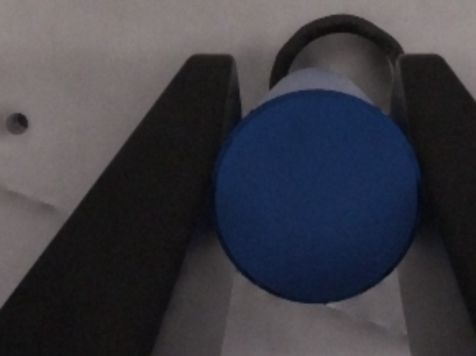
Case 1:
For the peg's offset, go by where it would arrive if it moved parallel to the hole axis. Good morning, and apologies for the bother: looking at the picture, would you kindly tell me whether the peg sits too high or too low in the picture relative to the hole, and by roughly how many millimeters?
Too low, by 4.2 mm
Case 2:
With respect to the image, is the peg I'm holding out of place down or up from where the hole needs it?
down
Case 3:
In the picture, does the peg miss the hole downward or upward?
It misses downward in the picture.
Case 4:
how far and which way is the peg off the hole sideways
4.0 mm left
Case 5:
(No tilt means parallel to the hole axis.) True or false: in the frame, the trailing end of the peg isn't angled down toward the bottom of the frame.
True
